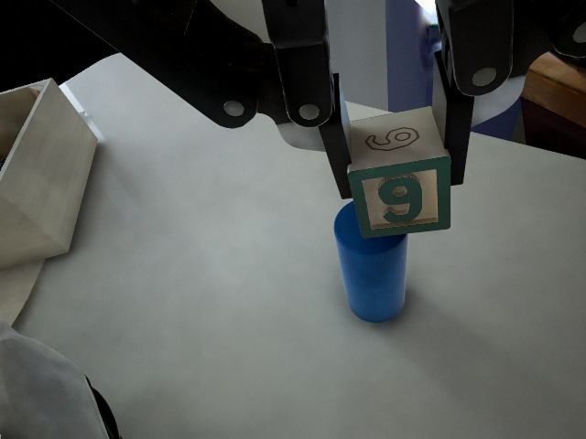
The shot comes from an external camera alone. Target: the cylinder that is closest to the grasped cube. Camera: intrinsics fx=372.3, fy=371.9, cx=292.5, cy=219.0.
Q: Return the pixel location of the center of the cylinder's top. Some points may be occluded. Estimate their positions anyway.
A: (370, 222)
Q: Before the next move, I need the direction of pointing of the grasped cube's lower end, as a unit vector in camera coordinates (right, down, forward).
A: [0.27, 0.71, 0.66]
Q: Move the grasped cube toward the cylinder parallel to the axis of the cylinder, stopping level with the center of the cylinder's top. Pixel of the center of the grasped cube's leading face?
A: (400, 215)
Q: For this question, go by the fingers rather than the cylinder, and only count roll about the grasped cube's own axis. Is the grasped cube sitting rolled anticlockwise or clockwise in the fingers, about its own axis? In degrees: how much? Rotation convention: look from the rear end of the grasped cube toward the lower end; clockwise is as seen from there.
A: 0°
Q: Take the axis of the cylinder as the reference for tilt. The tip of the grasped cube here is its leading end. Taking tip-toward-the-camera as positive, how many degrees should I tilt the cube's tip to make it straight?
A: -6 degrees
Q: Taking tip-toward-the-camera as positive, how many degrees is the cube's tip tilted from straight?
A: 6 degrees
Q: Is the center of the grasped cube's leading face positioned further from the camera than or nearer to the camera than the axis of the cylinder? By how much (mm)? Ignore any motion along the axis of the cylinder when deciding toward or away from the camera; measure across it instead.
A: 3.2 mm further
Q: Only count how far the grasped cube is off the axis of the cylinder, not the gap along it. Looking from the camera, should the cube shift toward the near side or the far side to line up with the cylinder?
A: Near side
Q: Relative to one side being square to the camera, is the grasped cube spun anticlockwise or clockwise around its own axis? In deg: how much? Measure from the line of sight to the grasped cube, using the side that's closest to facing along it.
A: 1° anticlockwise
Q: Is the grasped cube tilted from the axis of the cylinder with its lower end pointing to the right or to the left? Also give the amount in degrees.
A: 5° right
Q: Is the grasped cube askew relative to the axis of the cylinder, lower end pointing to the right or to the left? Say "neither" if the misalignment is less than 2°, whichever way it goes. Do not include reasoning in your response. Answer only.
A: Right
